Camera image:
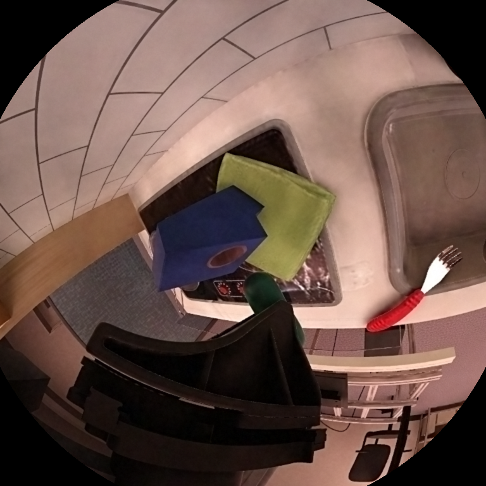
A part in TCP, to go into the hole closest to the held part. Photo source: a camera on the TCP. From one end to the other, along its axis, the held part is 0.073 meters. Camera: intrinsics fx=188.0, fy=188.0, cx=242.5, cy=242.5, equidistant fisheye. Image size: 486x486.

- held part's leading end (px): [251, 273]
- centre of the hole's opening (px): [227, 257]
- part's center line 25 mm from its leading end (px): [267, 301]
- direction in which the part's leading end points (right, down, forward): [-0.46, -0.83, 0.32]
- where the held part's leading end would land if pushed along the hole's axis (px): [242, 256]
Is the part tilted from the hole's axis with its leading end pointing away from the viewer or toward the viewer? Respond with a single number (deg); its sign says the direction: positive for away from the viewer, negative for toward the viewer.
-2.5
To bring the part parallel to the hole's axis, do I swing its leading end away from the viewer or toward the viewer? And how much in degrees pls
away, 2.5 deg
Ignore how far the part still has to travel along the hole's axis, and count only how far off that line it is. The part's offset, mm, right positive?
11.2 mm
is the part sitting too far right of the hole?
yes
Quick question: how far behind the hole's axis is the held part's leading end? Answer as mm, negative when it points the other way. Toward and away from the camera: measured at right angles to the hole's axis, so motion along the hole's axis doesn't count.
+13.4
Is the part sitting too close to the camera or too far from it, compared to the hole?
Too far
